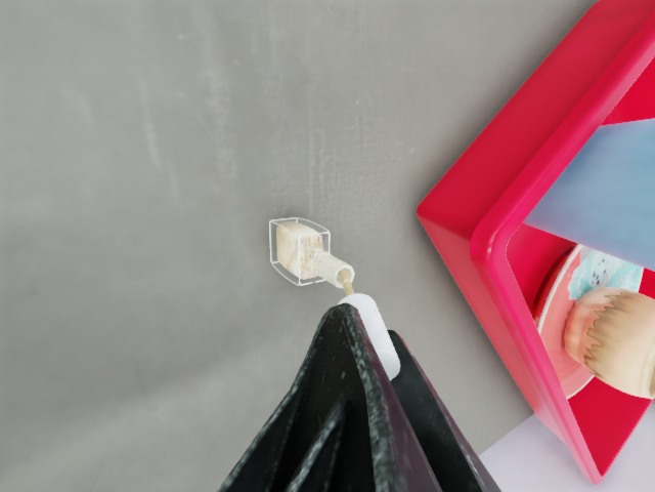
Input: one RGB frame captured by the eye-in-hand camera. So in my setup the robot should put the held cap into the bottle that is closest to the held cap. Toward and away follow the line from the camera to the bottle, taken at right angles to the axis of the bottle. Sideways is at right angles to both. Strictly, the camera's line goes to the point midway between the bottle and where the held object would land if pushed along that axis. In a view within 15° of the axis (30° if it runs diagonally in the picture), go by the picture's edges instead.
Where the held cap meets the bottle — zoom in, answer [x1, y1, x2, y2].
[320, 210, 440, 330]
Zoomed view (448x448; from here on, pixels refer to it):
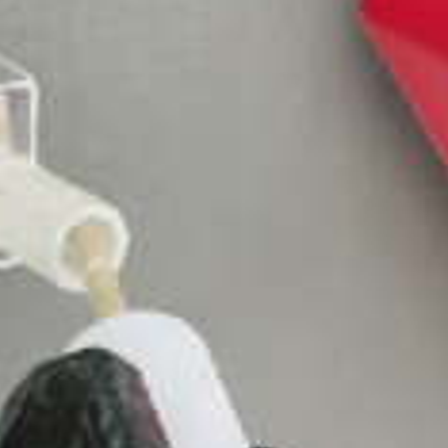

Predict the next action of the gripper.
Tilt the held cap's back end 21 degrees up in the image and 13 degrees away from the camera, pivoting on its leading end. Move the held cap 1.7 mm down in the image and 5.6 mm away from the camera. Then push it straight in.
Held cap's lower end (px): (83, 228)
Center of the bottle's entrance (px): (89, 248)
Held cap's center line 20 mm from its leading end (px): (118, 332)
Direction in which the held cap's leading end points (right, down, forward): [-0.13, -0.46, 0.88]
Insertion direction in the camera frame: [-0.51, -0.26, 0.82]
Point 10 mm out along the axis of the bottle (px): (138, 278)
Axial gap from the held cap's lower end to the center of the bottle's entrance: 4.1 mm
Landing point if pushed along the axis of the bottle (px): (64, 216)
